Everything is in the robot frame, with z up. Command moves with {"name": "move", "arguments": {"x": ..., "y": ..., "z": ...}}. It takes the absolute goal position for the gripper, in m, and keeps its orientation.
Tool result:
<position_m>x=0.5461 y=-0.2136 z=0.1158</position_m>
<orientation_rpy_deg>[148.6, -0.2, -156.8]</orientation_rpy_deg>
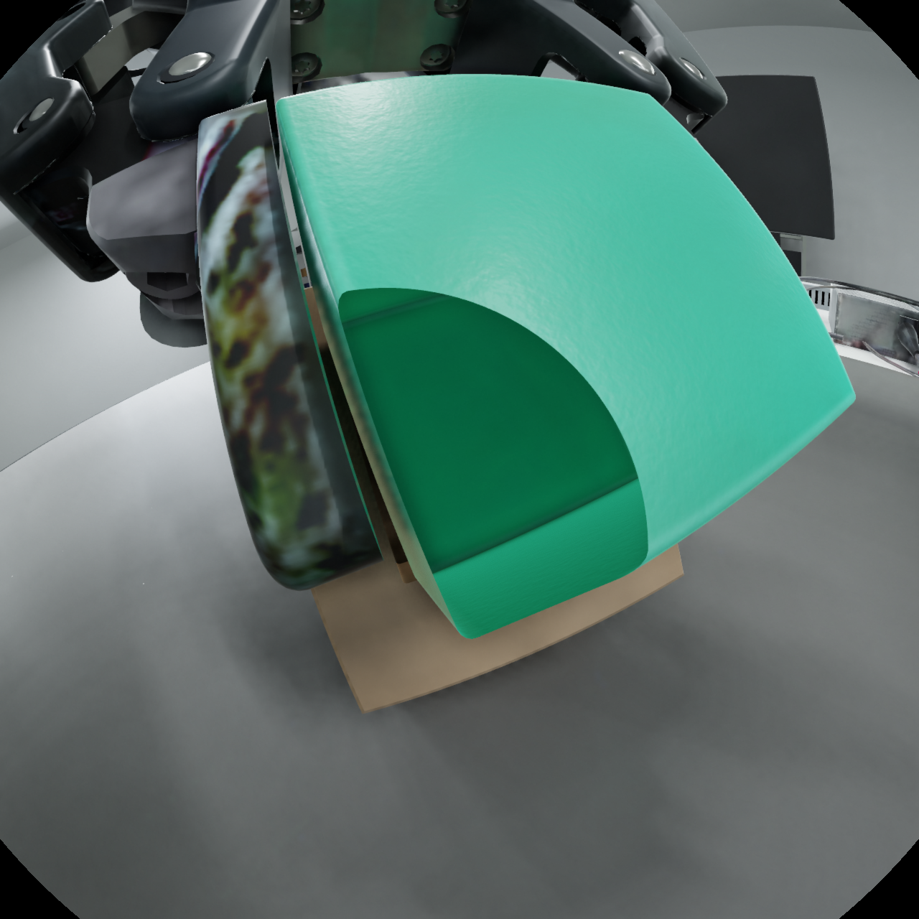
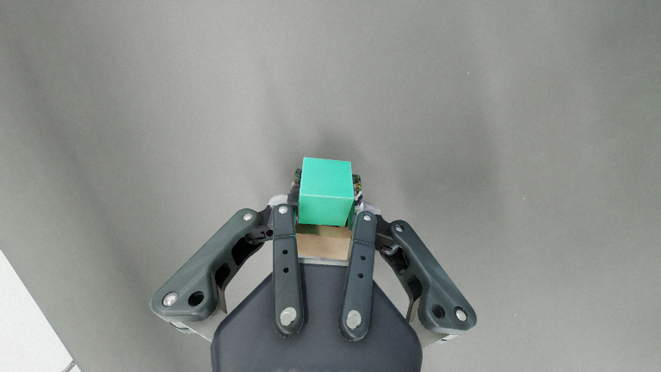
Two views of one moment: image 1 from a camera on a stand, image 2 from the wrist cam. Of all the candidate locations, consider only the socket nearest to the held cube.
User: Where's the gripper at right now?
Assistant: x=0.5461 y=-0.2136 z=0.1158
